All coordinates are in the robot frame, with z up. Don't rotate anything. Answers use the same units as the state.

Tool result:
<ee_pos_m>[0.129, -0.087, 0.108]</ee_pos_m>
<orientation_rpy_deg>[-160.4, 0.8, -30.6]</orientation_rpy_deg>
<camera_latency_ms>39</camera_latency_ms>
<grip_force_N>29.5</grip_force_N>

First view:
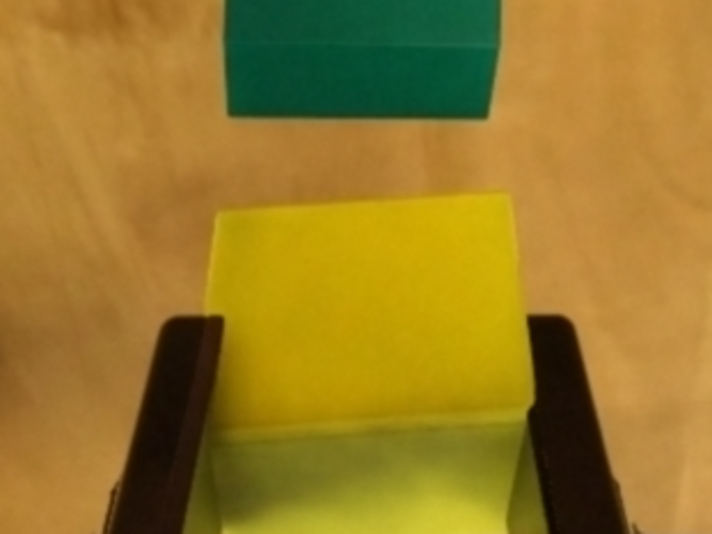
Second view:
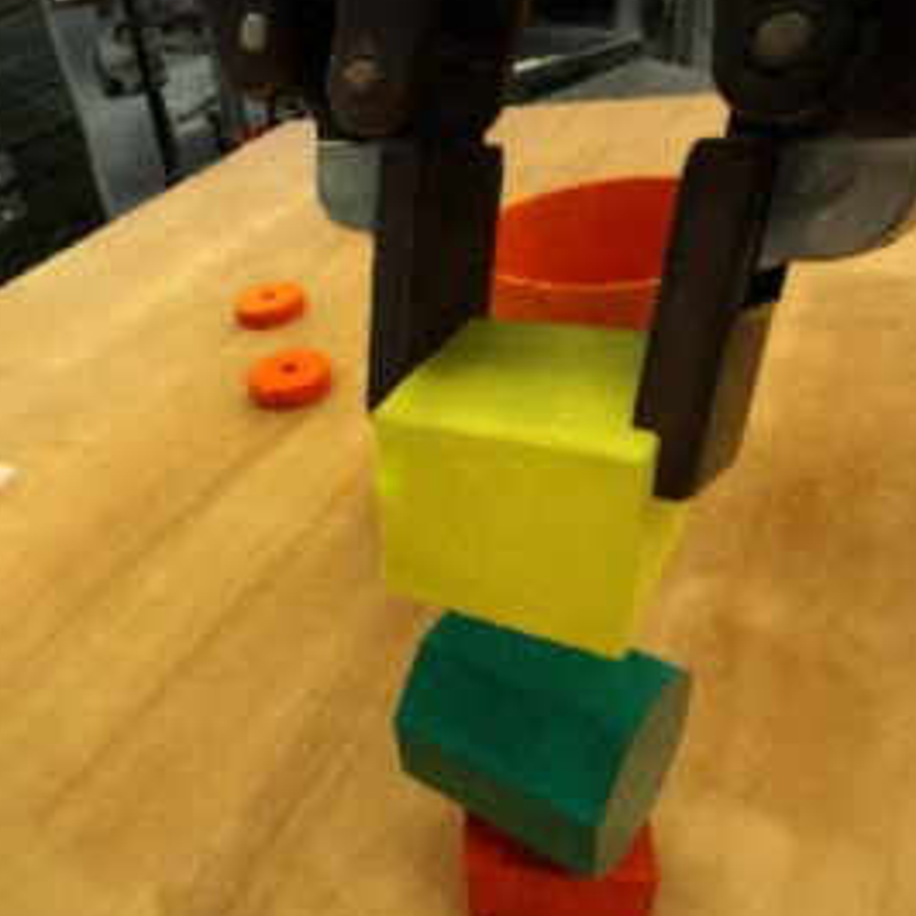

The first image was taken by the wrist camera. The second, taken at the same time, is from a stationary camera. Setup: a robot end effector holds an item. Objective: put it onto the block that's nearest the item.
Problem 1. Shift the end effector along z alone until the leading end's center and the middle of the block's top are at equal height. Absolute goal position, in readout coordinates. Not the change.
[0.129, -0.087, 0.083]
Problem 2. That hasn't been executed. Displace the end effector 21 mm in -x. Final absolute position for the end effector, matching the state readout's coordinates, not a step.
[0.108, -0.087, 0.108]
